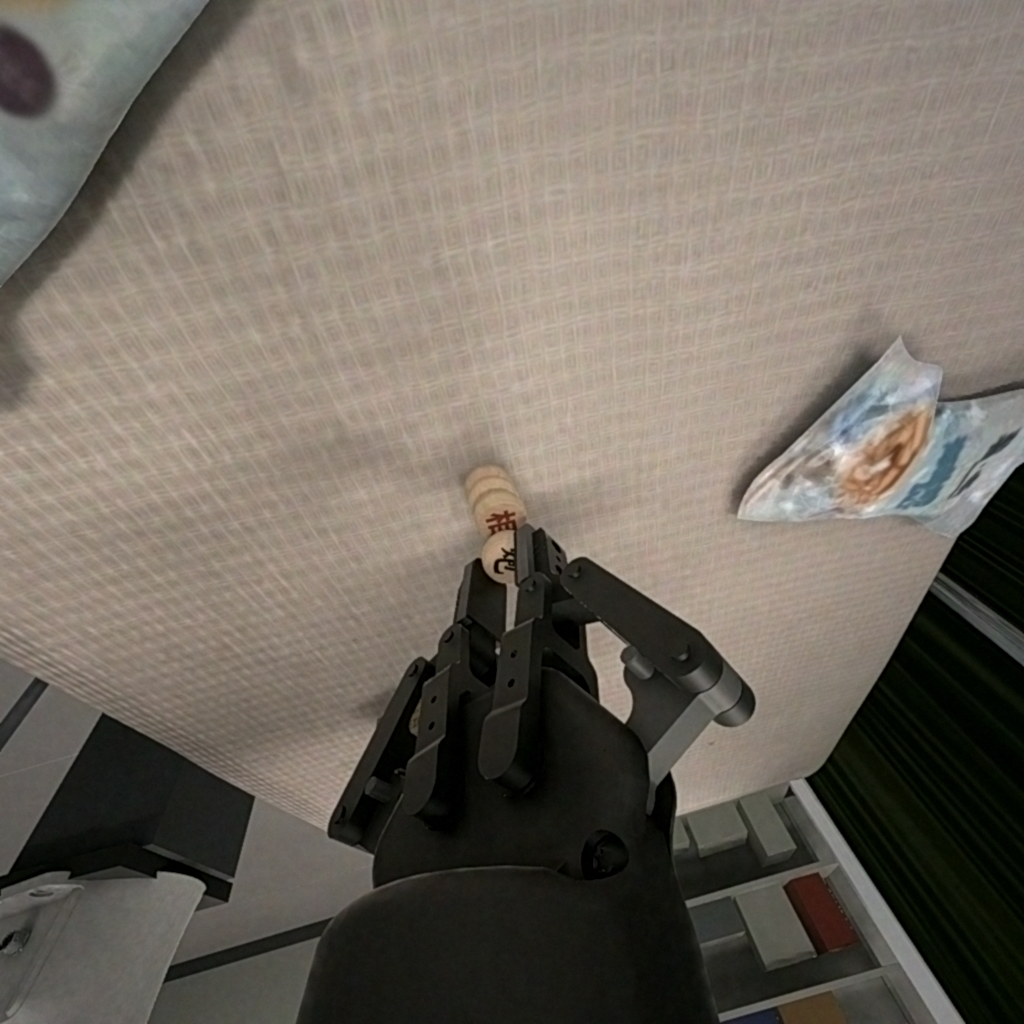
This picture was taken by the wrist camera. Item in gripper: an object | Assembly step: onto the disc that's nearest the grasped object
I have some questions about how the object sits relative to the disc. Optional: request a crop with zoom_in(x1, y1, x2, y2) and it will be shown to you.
zoom_in(440, 480, 550, 590)
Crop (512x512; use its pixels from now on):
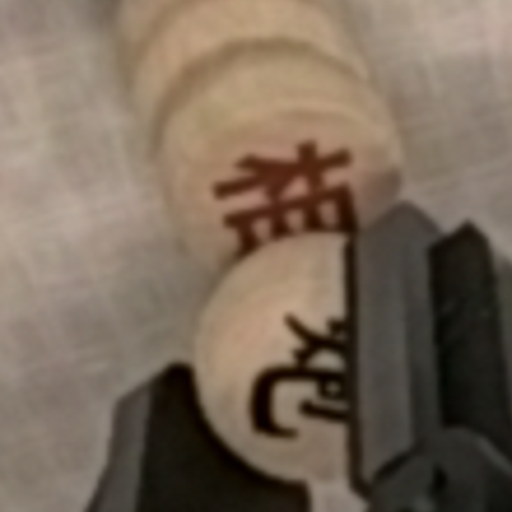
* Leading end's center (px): (325, 328)
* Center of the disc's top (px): (289, 200)
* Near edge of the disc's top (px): (266, 109)
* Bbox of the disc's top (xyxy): [172, 106, 402, 289]
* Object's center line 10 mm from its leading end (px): (318, 385)
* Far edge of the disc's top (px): (310, 285)
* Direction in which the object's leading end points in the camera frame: [0.07, -0.47, 0.88]
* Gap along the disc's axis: 6.7 mm
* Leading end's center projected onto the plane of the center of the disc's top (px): (314, 284)
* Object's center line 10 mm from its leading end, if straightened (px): (343, 398)
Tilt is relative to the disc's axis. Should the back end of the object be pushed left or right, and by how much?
Right, 11.9°
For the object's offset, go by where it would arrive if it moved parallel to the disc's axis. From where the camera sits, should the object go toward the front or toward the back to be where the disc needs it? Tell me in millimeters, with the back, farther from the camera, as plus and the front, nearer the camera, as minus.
-11.8 mm
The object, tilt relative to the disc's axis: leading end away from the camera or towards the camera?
Away
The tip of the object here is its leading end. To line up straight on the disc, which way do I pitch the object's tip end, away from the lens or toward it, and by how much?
Toward the lens, 12.5°
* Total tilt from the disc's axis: 17.2 degrees
